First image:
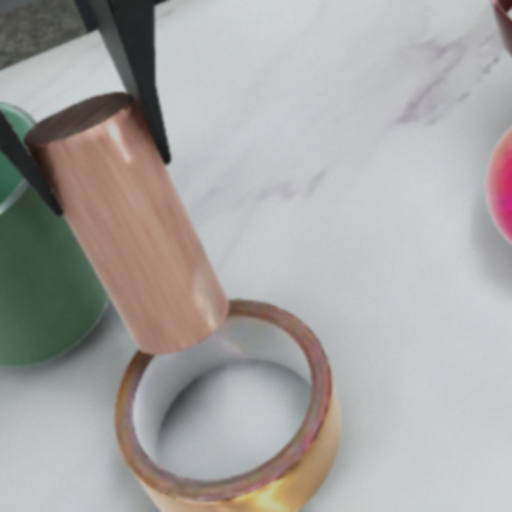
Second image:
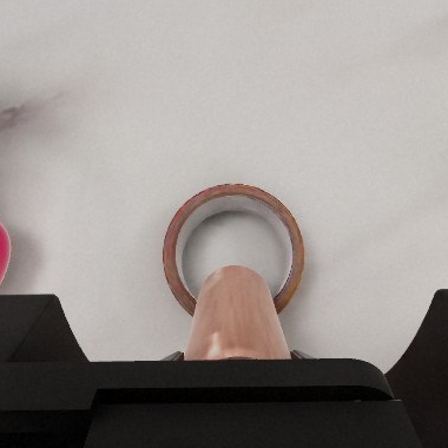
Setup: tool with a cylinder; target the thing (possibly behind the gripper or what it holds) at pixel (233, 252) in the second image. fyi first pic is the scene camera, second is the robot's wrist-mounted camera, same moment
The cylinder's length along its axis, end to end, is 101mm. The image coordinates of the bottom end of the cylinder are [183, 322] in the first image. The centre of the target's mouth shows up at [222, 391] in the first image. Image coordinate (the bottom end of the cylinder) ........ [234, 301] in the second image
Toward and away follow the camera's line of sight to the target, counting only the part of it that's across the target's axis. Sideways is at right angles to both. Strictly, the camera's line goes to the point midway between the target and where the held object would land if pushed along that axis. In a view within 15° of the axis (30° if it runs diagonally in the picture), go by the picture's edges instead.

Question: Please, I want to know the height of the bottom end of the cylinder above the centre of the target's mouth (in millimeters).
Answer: 15.6 mm
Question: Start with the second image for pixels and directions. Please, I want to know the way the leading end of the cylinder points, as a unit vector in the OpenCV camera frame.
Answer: [0.01, 0.00, 1.00]
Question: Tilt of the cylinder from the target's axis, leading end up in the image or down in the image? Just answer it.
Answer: up
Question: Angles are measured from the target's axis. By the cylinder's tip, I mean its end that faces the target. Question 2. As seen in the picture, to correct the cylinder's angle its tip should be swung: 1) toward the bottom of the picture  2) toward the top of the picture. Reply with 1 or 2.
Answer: 1
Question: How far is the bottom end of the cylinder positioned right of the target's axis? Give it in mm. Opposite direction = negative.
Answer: 0.3
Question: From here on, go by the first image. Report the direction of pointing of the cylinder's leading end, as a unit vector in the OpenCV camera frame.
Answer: [0.28, 0.84, 0.46]
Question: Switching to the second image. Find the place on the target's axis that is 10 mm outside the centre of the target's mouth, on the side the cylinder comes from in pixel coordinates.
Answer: [233, 250]
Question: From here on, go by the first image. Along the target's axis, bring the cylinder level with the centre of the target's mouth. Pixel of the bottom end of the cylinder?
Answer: [192, 341]
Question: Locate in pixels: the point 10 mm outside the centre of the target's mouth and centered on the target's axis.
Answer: [216, 380]
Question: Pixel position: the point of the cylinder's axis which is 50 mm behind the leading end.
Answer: [135, 227]
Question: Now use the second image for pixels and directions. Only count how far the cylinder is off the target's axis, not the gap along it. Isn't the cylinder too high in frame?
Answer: No
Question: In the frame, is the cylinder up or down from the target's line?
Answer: It's down from the line in the frame.
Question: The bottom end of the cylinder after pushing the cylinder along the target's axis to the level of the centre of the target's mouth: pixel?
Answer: [234, 302]
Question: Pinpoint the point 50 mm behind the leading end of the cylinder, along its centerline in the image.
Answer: [235, 342]
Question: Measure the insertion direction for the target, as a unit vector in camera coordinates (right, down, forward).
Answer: [0.00, 0.37, 0.93]
